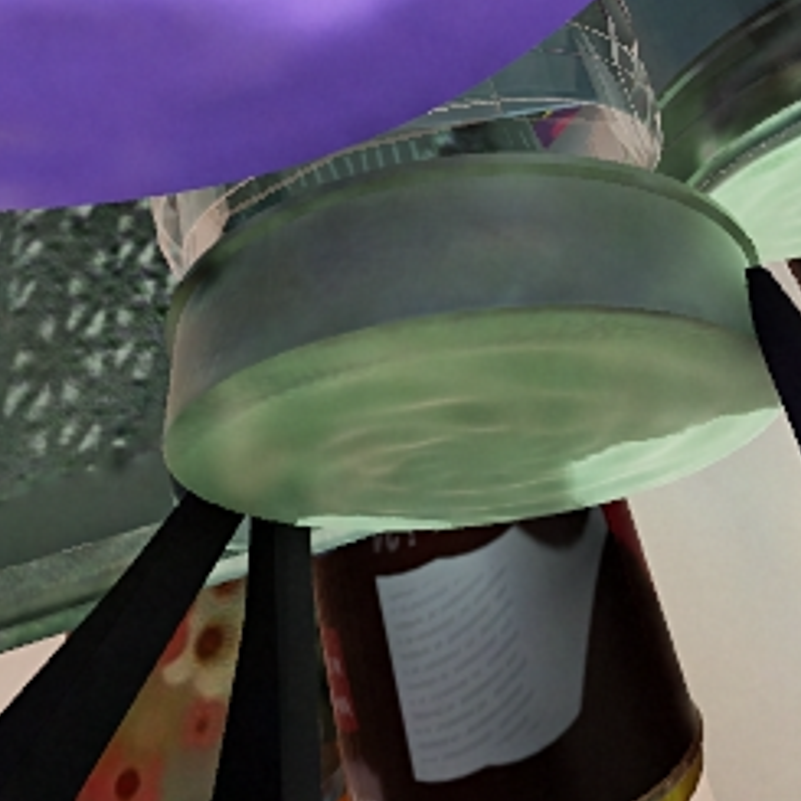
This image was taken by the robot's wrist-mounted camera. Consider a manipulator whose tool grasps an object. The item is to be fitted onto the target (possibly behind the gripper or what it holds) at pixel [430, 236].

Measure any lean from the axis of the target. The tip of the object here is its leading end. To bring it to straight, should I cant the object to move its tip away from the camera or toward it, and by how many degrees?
Tip toward the camera, 18°

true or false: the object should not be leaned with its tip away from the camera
true

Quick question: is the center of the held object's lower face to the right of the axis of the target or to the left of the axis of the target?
Right

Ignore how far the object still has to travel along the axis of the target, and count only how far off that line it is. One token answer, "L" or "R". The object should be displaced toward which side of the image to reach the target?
L

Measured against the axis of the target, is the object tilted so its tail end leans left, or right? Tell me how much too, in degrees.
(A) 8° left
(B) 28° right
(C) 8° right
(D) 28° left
A

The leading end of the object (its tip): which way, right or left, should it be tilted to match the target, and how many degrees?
Left, 8°
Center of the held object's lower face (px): [469, 349]
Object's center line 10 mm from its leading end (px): [476, 403]
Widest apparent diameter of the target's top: 508 px
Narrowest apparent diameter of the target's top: 177 px
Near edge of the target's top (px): [395, 119]
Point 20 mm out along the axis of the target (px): [458, 340]
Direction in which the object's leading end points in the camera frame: [-0.10, -0.80, 0.59]
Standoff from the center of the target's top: 22.2 mm
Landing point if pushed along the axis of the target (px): [437, 233]
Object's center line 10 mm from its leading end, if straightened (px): [485, 406]
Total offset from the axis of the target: 1.6 mm
